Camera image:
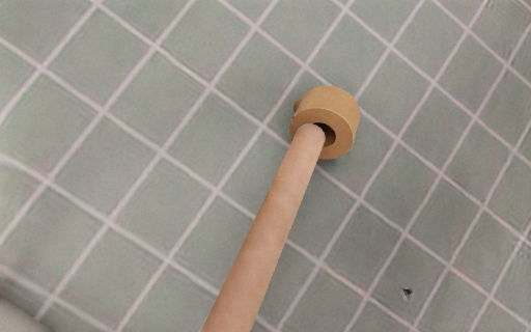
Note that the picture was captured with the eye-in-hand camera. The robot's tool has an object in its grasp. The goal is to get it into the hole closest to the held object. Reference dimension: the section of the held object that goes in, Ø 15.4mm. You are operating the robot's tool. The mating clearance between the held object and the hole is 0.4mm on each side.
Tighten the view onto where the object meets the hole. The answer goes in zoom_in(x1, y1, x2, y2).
zoom_in(250, 80, 370, 200)
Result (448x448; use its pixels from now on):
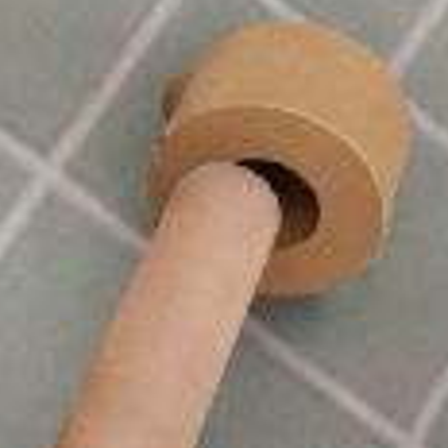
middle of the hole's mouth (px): [262, 205]
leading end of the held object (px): [233, 194]
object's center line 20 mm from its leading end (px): [192, 288]
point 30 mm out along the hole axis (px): [206, 351]
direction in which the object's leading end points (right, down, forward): [0.35, -0.68, 0.65]
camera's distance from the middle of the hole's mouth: 19.6 cm
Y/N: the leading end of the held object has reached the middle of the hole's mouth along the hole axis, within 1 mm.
yes
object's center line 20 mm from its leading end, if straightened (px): [194, 287]
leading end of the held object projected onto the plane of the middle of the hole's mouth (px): [234, 192]
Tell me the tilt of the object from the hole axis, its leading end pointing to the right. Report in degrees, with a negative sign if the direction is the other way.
0.6
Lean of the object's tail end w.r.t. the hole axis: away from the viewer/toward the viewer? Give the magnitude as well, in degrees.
away, 1.1°
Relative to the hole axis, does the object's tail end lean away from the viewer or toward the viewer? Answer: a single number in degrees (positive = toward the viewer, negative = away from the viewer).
-1.1
